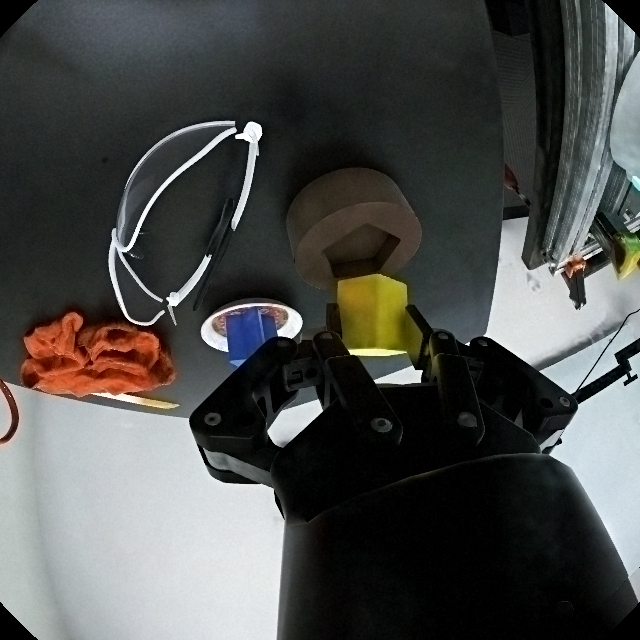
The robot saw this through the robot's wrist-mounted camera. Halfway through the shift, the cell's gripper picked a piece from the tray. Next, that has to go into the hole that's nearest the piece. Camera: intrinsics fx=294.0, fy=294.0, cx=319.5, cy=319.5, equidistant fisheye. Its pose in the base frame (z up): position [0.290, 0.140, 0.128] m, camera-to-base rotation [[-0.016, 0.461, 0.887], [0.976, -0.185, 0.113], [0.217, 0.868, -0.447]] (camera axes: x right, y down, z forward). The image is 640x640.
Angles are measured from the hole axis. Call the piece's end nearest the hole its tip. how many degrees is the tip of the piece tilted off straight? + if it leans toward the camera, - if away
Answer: +10°
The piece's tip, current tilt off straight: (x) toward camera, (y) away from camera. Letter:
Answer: x
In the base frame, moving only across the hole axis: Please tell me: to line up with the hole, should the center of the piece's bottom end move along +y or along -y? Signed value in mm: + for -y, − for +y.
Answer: 6.0
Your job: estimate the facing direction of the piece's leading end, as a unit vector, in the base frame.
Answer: [-0.27, 0.24, -0.93]
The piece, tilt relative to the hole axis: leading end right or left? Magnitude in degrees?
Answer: right, 19°
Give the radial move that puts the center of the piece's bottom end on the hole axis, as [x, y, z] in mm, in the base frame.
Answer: [-19.1, -6.0, 0.0]
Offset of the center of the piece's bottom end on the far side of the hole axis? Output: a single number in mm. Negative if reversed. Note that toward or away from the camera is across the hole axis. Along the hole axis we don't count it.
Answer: 20.0
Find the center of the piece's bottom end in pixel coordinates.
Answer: [371, 286]
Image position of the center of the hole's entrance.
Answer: [360, 253]
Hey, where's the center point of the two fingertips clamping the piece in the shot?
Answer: [369, 317]
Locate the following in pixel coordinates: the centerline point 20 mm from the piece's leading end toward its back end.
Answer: [371, 319]
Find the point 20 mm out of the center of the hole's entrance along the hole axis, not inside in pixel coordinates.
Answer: [372, 282]
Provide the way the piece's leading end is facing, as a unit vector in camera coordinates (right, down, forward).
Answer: [0.04, -0.98, 0.21]
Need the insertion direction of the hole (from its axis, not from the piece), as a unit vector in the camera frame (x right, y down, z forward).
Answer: [-0.22, -0.87, 0.45]
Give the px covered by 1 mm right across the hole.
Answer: 1.8
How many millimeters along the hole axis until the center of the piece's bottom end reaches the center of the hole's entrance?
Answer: 10.1 mm
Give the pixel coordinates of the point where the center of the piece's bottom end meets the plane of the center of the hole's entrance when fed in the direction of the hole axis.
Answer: [366, 272]
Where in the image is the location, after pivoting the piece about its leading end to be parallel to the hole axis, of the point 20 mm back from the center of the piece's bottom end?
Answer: [381, 315]
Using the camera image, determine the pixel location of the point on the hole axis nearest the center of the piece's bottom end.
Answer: [366, 267]
